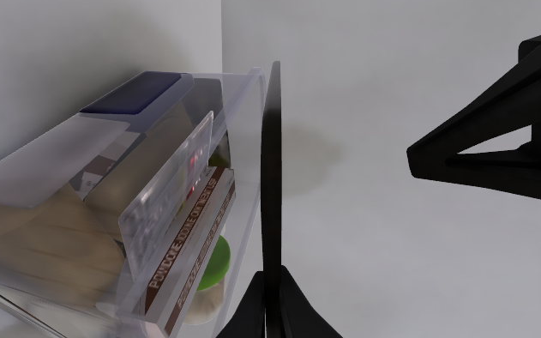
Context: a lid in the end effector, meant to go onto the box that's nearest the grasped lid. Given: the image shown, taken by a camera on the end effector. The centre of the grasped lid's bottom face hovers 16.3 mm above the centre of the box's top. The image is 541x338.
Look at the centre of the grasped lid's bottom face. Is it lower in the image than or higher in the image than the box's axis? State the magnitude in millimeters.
21.0 mm higher
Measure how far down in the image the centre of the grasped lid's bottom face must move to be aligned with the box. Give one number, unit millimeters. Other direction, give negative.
+21.0
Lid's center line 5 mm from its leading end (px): (278, 175)
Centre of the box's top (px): (240, 202)
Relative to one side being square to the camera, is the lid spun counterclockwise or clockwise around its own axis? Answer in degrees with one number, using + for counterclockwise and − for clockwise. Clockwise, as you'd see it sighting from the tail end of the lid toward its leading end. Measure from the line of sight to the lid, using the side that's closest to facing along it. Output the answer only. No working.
+31
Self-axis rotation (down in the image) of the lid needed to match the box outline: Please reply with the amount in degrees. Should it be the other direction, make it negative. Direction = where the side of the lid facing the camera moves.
+11
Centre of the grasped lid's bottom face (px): (271, 175)
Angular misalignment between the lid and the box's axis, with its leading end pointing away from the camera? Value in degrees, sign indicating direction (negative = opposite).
-5
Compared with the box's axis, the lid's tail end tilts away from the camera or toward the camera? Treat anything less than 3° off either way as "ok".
Away
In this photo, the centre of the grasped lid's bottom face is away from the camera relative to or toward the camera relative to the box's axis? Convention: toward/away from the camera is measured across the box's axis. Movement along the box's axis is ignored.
Away
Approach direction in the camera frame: [-0.98, -0.13, 0.14]
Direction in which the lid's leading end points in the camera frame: [-1.00, 0.00, 0.05]
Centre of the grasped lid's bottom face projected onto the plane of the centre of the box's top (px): (248, 171)
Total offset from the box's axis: 23.8 mm
